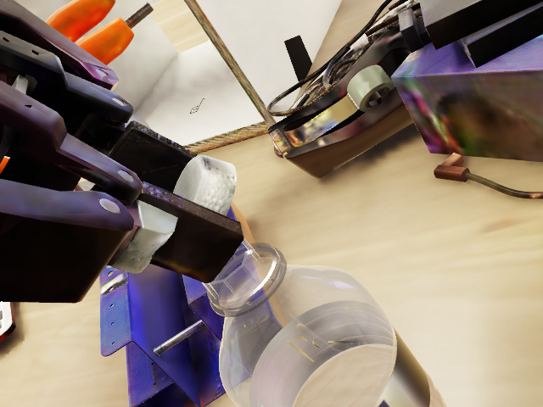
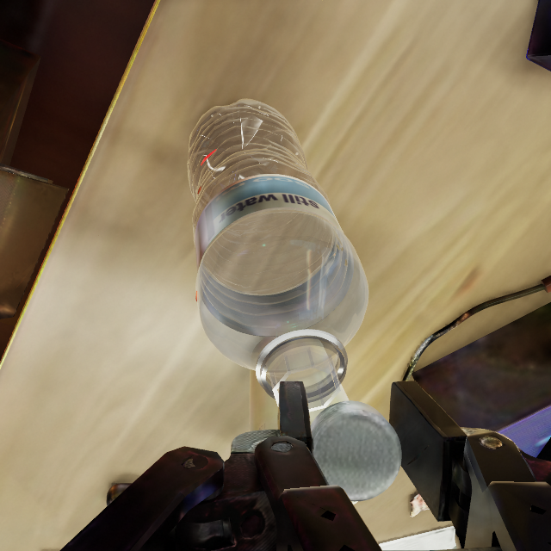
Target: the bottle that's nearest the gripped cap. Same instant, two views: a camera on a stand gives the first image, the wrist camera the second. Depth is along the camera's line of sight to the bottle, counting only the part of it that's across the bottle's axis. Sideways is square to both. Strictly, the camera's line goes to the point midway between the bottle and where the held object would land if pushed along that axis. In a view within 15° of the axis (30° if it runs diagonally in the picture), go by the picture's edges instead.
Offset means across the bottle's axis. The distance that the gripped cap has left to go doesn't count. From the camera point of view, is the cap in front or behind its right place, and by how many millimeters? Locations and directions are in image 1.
Behind, 8.0 mm
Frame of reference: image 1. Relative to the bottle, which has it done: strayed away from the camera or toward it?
away
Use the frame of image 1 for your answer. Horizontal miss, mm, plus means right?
10.4 mm
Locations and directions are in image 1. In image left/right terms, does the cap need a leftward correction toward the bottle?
Yes
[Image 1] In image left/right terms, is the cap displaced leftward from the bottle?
No
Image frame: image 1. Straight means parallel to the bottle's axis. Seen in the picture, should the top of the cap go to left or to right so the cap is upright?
right
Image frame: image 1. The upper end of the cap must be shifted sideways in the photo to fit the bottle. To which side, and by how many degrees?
Right, 29°
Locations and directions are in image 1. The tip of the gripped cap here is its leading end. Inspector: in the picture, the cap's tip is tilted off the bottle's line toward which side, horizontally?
Right
